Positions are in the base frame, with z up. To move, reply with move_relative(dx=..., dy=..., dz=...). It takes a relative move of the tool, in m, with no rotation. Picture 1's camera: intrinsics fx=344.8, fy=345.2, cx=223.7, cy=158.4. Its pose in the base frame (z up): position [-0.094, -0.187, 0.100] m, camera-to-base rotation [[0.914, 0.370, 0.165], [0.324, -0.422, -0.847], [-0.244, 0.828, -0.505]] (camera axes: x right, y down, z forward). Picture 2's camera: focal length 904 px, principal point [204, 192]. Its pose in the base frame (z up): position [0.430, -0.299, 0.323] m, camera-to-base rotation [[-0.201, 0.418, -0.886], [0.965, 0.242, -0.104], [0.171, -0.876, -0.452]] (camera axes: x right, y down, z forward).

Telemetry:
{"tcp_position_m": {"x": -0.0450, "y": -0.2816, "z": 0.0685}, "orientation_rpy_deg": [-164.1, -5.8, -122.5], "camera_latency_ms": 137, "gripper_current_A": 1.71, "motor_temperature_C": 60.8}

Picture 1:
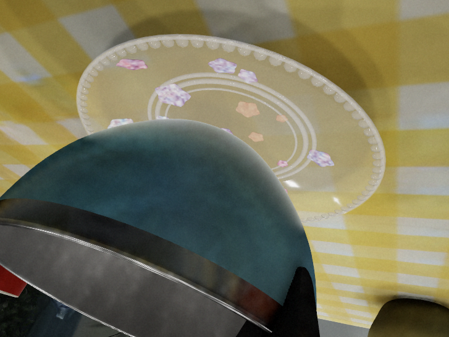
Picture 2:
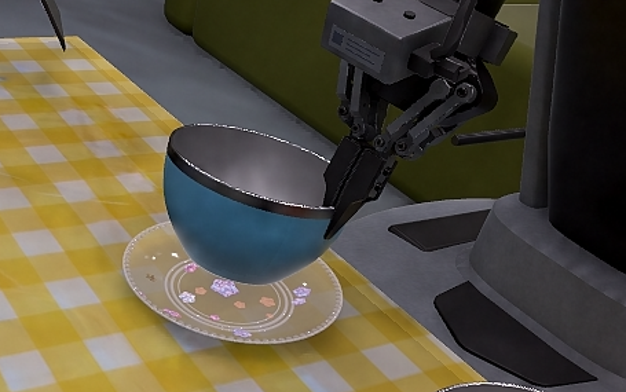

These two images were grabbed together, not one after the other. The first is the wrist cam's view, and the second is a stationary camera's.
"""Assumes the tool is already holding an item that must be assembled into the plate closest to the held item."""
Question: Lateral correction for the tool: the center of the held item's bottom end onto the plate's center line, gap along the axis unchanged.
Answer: move_relative(dx=0.0061, dy=0.0023, dz=0.0000)
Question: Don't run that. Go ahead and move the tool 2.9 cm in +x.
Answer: move_relative(dx=0.0290, dy=0.0000, dz=0.0000)
